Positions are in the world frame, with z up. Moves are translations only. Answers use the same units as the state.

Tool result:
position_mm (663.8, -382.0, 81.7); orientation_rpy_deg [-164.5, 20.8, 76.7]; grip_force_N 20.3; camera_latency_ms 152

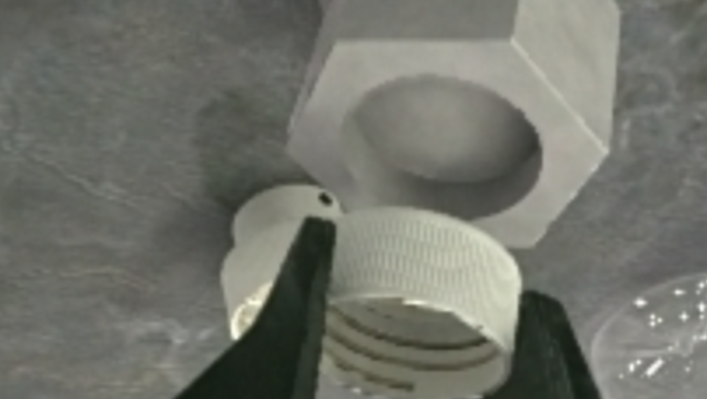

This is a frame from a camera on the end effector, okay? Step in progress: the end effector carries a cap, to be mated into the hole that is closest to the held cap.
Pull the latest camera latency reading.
152 ms
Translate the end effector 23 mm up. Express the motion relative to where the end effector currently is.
(0.0, 0.0, 23.0)
